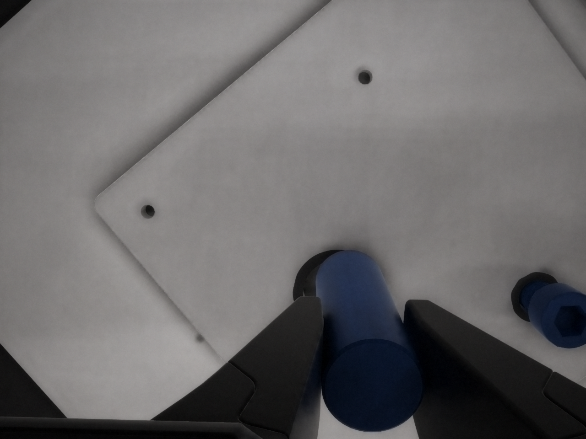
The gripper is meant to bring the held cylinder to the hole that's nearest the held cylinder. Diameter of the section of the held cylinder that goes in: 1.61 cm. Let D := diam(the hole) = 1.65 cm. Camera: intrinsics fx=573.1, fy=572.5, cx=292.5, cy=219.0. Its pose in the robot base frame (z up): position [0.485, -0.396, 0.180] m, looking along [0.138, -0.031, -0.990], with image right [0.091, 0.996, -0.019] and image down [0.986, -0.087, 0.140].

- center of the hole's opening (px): (336, 293)
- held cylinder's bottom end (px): (348, 281)
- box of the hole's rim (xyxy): [302, 260, 370, 325]
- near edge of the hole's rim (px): (328, 260)

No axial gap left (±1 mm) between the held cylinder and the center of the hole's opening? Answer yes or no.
no
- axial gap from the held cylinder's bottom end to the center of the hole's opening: 4 mm
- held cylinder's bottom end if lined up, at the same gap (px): (337, 297)
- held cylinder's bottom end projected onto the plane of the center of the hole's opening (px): (347, 277)

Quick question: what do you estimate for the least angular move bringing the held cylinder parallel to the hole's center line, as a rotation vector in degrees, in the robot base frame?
[0, -5, 0]

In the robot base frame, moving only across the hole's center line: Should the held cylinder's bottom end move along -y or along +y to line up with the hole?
-y

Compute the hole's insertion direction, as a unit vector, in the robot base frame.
[0.00, 0.00, -1.00]

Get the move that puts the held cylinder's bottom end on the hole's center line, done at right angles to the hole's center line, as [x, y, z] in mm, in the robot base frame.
[3.7, -3.1, 0.0]

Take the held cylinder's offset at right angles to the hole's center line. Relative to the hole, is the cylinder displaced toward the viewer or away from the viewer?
Toward the viewer

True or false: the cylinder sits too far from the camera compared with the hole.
False

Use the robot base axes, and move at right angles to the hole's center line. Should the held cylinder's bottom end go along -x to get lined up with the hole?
no

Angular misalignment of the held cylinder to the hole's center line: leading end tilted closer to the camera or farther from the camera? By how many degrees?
closer, 5°

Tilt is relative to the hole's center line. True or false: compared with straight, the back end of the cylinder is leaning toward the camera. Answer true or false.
false
